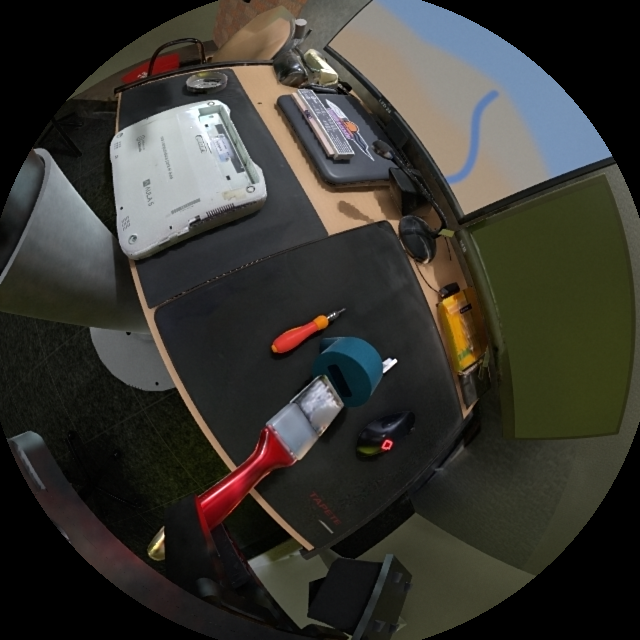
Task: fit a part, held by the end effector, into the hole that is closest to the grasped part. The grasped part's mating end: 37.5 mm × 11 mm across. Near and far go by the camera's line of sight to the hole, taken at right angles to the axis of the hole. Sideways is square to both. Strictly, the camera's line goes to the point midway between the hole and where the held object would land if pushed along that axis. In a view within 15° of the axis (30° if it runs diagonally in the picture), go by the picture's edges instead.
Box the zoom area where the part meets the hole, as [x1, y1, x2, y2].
[230, 300, 440, 510]
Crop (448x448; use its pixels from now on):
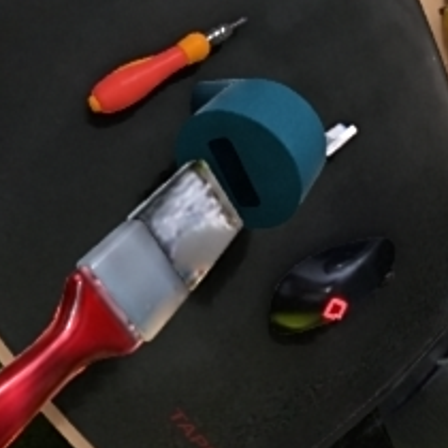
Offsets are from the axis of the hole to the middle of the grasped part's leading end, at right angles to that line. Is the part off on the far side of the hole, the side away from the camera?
No
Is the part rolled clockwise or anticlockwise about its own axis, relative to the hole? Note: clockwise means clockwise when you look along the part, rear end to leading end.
Anticlockwise
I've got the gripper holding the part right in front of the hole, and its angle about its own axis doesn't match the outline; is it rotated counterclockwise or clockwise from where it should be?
It's rotated 5.7° counterclockwise from where it should be.
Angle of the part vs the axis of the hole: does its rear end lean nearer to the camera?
Yes
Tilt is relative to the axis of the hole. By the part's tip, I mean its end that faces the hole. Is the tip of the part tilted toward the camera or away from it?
away
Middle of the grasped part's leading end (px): [217, 192]
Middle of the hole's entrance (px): [234, 174]
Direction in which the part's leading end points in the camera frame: [0.52, -0.32, 0.79]
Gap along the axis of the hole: 25 mm
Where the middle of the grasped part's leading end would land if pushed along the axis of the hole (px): [244, 163]
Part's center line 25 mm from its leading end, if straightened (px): [187, 226]
